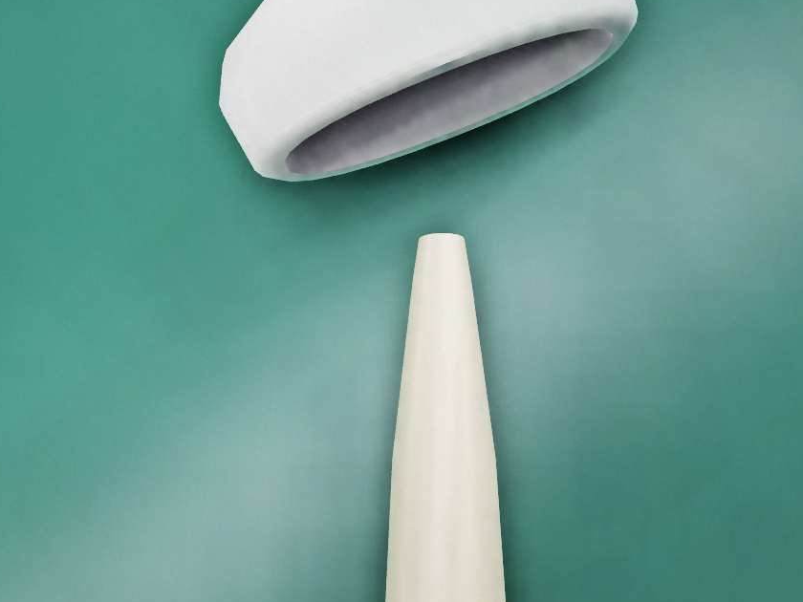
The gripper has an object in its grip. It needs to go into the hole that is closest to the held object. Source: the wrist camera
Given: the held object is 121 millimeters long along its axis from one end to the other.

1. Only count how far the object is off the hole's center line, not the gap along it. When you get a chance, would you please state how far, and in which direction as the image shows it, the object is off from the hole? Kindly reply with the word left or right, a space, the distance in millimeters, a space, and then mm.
left 3.5 mm
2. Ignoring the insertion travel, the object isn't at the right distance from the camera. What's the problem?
It's too close to the camera.
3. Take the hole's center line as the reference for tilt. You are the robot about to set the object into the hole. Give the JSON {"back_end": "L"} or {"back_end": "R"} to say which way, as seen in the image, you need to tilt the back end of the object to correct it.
{"back_end": "R"}
